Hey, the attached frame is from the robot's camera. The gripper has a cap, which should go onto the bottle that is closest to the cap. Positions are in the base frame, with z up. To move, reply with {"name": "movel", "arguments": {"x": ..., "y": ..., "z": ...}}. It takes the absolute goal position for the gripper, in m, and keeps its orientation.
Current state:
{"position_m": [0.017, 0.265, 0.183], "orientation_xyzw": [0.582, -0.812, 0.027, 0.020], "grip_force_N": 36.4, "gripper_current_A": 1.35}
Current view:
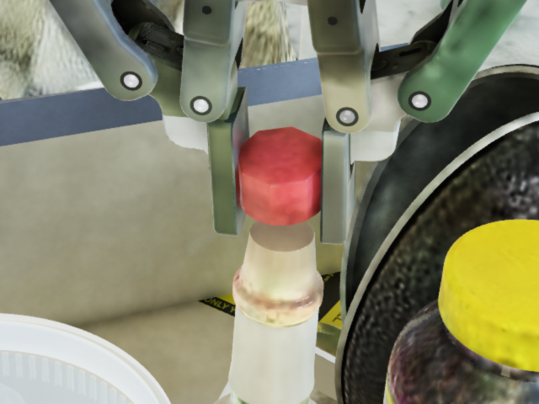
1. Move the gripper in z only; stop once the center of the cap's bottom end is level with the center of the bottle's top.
{"name": "movel", "arguments": {"x": 0.017, "y": 0.265, "z": 0.169}}
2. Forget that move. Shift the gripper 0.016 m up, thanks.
{"name": "movel", "arguments": {"x": 0.017, "y": 0.265, "z": 0.199}}
